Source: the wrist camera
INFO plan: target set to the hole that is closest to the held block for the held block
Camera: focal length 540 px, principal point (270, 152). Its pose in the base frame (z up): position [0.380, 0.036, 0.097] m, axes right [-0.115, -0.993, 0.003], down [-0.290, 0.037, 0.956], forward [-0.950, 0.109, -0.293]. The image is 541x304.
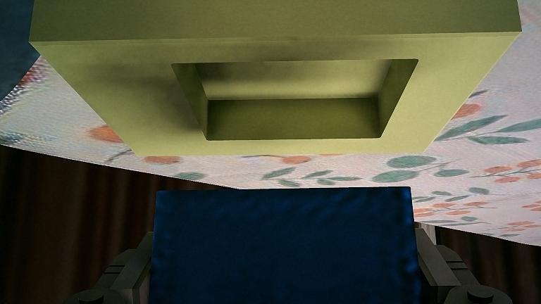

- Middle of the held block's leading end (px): (284, 221)
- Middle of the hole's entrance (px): (293, 107)
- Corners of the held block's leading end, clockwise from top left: (155, 190), (411, 186), (375, 243), (197, 246)
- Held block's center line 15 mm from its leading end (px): (285, 272)
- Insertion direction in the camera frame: [0.00, -0.96, 0.29]
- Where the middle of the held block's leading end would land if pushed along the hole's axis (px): (283, 110)
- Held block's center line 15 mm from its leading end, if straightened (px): (284, 272)
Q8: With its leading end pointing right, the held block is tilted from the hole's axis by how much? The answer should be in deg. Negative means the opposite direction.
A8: 0
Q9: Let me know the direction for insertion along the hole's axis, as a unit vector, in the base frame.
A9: [0.00, 0.00, -1.00]
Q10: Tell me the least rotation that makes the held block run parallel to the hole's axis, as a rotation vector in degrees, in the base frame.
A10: [-1, -5, 0]
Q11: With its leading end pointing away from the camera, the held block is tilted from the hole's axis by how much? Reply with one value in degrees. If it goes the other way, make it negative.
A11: 5
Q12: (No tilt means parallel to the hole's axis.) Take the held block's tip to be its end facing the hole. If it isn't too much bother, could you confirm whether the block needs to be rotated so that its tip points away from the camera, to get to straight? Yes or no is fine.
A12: No
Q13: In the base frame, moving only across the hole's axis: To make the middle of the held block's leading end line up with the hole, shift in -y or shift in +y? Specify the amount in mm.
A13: 3.5 mm -y
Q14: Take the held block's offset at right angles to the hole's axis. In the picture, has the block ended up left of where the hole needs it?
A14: Yes
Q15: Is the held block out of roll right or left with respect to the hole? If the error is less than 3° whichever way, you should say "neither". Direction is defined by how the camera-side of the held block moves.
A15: neither
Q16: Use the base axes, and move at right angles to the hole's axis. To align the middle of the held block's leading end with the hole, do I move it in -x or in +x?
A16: +x
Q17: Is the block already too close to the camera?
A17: No
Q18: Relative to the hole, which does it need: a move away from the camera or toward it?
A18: toward
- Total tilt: 5°
